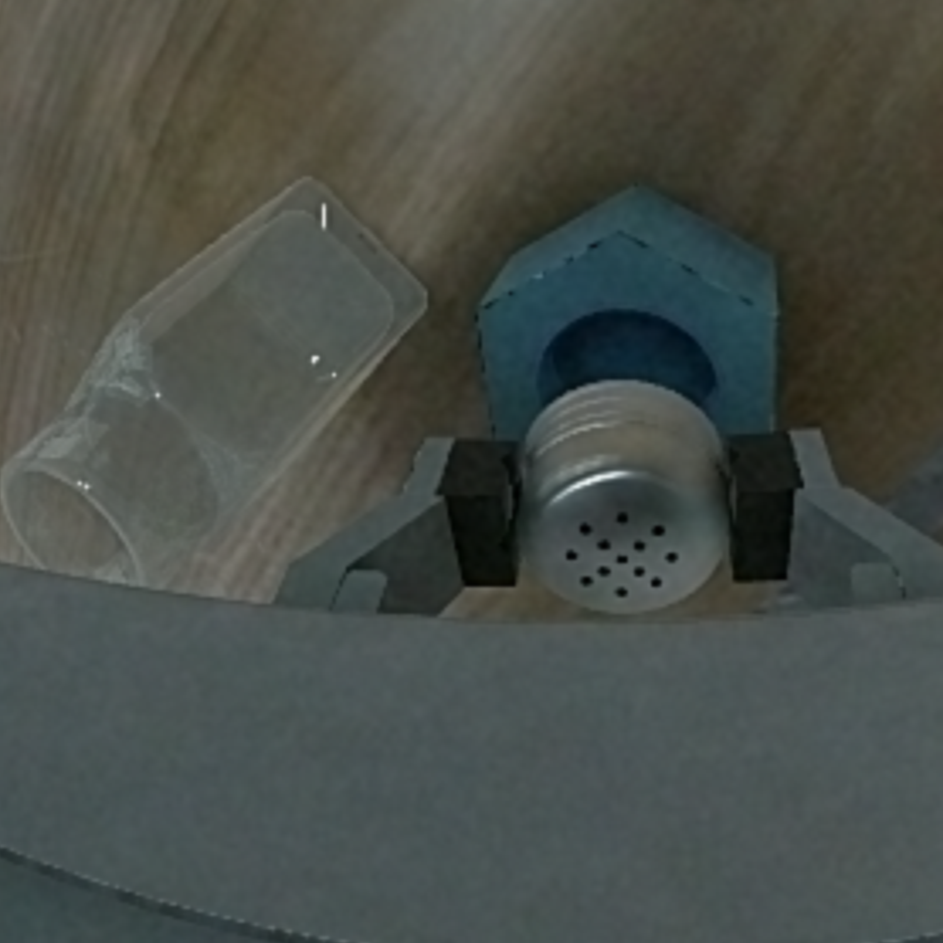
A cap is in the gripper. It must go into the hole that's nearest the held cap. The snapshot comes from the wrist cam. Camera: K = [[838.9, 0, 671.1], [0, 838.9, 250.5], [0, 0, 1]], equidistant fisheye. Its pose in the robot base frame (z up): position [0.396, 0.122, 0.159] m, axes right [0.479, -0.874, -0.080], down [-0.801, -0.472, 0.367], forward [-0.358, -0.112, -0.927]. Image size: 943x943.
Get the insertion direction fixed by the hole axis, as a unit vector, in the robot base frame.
[0.00, 0.00, -1.00]

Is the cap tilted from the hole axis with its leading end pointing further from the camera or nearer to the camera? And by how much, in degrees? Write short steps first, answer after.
If it were straight, the cap would be seen about 37° from end-on
It's seen about 36° from end-on
Its rear end leans 37 - 36 = 1° nearer to the camera, so its leading end points further from the camera
Answer: further, 1°

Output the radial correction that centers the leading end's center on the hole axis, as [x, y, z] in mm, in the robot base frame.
[0.0, 2.4, 0.0]

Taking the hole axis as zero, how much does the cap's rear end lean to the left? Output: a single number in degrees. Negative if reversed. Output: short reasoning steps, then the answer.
Leading end at (623, 467)
20 mm back along its center line: (621, 548)
If it were straight, that would be at (605, 548)
The difference has a component of 16.1 px to the right
At about 7.04 px/mm, that's 16.1 / 7.04 = 2.3 mm
Its rear end leans asin(2.3 / 20) = 7° that way, so its leading end points to the left
Answer: -7

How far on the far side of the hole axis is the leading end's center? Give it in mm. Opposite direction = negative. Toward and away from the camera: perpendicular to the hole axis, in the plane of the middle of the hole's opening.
+0.7

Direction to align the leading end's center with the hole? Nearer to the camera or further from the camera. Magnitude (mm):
nearer, 0.7 mm

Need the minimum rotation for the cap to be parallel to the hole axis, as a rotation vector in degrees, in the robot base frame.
[-6, -4, 0]

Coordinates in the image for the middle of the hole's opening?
(626, 391)

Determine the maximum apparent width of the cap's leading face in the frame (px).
201 px

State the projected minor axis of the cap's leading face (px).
161 px

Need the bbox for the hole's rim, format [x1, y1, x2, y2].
[537, 309, 718, 465]

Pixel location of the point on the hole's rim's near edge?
(645, 311)

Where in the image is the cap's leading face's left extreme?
(523, 449)

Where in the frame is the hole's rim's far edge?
(610, 463)

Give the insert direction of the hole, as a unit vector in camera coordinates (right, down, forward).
[0.08, -0.37, 0.93]

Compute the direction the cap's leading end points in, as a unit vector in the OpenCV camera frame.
[-0.04, -0.36, 0.93]

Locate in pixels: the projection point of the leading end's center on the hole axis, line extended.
(609, 460)

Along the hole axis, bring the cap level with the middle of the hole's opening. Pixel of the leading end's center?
(638, 397)
